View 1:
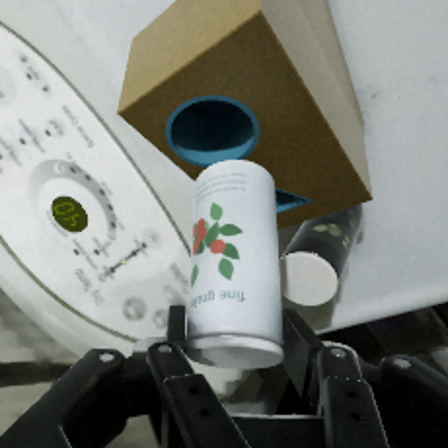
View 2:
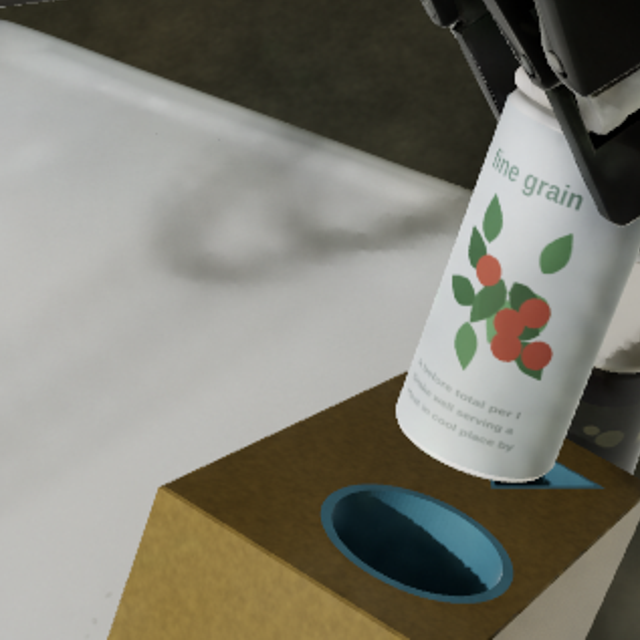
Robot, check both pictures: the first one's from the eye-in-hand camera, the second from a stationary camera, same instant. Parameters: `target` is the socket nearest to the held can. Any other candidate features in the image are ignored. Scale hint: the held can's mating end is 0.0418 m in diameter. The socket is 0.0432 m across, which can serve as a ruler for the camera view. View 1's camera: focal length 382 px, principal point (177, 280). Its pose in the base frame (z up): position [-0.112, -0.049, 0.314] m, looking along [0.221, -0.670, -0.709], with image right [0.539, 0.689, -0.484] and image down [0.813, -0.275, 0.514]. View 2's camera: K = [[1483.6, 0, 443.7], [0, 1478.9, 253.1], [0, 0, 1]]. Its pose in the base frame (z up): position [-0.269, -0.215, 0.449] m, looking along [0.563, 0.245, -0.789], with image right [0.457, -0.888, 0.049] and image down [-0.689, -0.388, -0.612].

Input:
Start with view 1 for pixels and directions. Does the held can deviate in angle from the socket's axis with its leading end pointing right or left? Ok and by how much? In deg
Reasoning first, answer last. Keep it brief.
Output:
Leading end at (234, 185)
50 mm back along its center line: (232, 271)
If it were straight, that would be at (231, 271)
The difference has a component of 0.9 px right
At about 2.15 px/mm, that's 0.9 / 2.15 = 0.4 mm
Its back end leans asin(0.4 / 50) = 0° that way
Answer: 0 degrees

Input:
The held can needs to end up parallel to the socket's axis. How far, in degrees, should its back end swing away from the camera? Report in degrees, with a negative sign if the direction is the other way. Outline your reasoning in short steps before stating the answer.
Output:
Leading end at (234, 185)
50 mm back along its center line: (232, 271)
If it were straight, that would be at (231, 271)
The difference has a component of 0.1 px towards the camera
At about 0.94 px/mm, that's 0.1 / 0.94 = 0.1 mm
Its back end leans asin(0.1 / 50) = 0° that way
Answer: 0

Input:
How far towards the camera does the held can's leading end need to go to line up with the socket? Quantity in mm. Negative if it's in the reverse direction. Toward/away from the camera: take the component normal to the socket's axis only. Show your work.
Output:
View 1: leading end at (234, 185), socket at (211, 135)
View 2: leading end at (472, 441), socket at (417, 540)
Let g be the gap along the axis, d the offset away from view 1's camera, and s the offset to the right in view 1
s ≈ 12.7 mm
In view 1 it looks 24.2 mm out along the axis: 0.7 g + 0.71 d - 0.03 s = 24.2
In view 2 it looks 3.2 mm across the axis (right is positive): 0.8 d - 0.6 s = 3.2
Solving: g = 21.4 mm, d = 13.5 mm
Answer: 13.5

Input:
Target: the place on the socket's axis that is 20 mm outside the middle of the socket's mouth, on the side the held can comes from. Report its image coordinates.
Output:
(209, 165)

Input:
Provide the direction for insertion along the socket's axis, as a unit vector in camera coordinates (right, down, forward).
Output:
[0.09, -0.91, 0.41]

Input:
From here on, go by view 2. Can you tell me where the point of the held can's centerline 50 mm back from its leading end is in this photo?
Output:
(544, 260)

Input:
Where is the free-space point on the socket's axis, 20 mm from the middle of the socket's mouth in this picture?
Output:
(446, 470)

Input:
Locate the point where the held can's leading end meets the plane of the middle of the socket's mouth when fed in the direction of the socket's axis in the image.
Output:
(442, 513)

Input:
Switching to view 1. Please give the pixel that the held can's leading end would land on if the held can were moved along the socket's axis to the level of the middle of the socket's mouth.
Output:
(235, 154)
